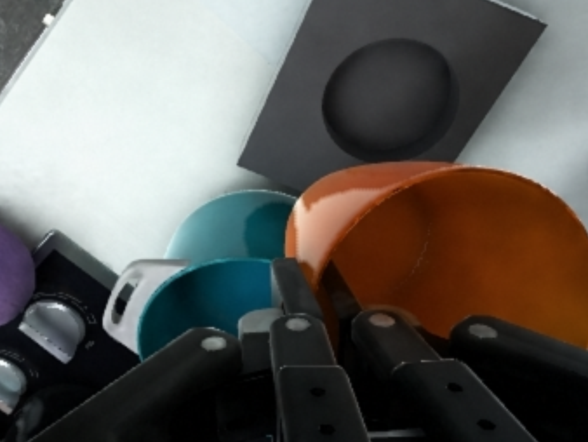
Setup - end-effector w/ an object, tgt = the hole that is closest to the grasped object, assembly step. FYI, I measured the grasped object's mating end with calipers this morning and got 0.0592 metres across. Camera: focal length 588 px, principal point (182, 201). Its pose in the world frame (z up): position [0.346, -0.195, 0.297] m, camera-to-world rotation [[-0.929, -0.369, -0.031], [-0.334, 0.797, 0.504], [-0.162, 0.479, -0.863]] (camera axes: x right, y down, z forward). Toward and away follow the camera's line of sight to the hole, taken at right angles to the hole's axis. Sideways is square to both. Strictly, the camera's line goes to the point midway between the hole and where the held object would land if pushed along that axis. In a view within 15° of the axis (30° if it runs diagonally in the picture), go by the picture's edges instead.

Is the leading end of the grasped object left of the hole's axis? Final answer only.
yes
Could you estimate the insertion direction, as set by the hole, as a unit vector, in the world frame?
[0.00, 0.00, -1.00]
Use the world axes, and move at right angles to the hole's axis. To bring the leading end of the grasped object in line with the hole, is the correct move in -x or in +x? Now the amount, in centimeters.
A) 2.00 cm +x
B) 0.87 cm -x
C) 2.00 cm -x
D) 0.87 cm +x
B
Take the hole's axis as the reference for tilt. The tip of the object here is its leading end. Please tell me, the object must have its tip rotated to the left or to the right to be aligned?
To the right.
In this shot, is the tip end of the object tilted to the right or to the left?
It's tilted to the left.
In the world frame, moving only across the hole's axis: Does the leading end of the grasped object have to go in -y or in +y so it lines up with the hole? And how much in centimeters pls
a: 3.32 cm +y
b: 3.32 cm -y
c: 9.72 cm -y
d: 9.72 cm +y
b
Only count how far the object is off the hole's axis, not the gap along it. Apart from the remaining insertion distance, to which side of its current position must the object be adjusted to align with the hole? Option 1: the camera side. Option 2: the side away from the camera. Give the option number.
1
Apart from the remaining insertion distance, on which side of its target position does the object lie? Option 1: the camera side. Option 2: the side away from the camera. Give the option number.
2
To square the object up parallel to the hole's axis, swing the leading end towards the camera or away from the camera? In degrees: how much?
11° towards
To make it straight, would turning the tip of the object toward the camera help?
Yes
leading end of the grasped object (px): (350, 234)
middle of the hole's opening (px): (389, 104)
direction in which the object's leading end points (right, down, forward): [-0.07, -0.22, 0.97]
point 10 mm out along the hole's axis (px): (392, 111)
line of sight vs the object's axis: 25°
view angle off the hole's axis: 21°
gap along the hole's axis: 7.16 cm
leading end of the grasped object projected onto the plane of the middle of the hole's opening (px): (338, 157)
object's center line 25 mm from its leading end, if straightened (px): (356, 271)
